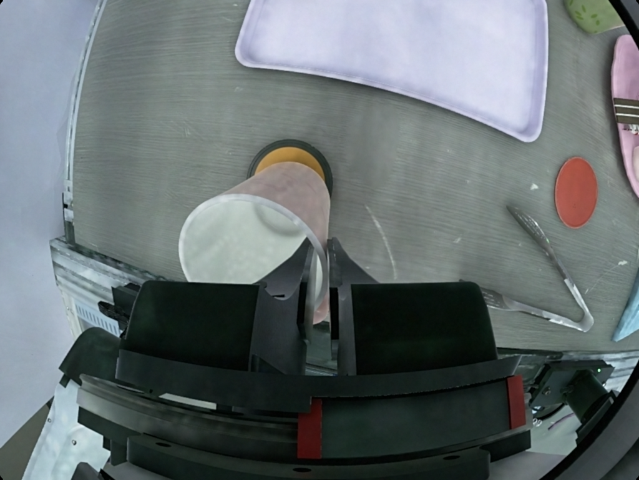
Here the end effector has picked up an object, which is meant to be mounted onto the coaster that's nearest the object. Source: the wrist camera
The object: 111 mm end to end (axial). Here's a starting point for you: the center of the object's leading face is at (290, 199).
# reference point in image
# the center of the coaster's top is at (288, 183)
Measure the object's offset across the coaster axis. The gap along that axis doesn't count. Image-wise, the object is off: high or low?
Low

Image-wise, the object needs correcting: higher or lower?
Higher

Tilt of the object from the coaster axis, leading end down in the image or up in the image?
Up

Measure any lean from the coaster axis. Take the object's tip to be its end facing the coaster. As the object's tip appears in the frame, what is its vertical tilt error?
Tip tilted up

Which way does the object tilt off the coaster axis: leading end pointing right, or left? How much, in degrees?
0 degrees

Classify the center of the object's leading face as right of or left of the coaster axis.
Right

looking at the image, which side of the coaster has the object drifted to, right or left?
right

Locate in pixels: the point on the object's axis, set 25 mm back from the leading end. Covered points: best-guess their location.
(284, 209)

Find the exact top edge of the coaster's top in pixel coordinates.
(287, 138)

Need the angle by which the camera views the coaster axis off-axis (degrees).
13

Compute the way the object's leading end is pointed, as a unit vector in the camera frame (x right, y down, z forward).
[0.11, -0.47, 0.87]

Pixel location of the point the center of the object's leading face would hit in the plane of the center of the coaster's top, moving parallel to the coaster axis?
(294, 196)

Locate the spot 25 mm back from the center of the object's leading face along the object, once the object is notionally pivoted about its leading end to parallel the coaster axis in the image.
(283, 202)

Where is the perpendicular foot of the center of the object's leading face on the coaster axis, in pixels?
(283, 185)

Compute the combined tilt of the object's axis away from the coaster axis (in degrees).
13
